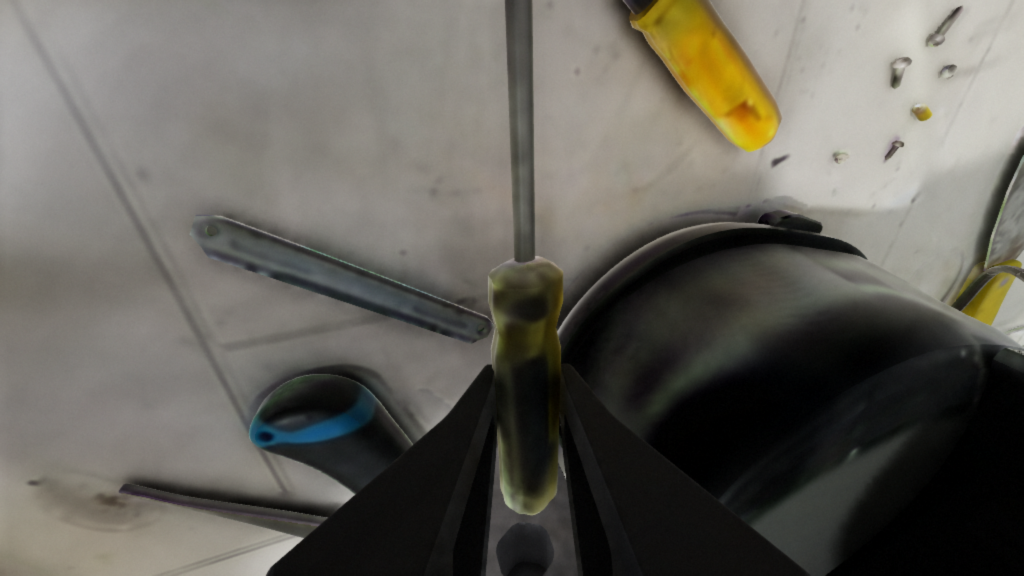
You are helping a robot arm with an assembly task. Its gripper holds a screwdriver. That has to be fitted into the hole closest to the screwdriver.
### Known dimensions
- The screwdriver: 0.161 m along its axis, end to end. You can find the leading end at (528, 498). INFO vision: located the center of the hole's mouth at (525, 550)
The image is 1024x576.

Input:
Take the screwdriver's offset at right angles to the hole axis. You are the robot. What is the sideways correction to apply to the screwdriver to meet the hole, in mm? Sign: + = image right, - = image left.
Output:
-2.3 mm

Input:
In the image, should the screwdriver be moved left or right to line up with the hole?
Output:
Left

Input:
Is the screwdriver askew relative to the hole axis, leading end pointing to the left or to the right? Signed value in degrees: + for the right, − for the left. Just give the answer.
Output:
-0.6

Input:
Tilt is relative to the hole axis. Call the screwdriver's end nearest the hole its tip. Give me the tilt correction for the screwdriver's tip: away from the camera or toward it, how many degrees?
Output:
Away from the camera, 4.4°

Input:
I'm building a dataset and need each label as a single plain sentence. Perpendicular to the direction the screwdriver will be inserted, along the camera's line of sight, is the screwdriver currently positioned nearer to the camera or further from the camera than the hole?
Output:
It is positioned nearer to the camera.

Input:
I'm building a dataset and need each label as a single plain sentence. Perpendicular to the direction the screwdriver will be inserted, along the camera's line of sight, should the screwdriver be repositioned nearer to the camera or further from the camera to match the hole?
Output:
It should be repositioned further from the camera.
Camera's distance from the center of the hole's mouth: 18.8 cm
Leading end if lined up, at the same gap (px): (522, 494)
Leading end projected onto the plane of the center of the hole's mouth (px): (530, 555)
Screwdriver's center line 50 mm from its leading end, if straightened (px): (524, 395)
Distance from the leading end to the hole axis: 2.8 mm
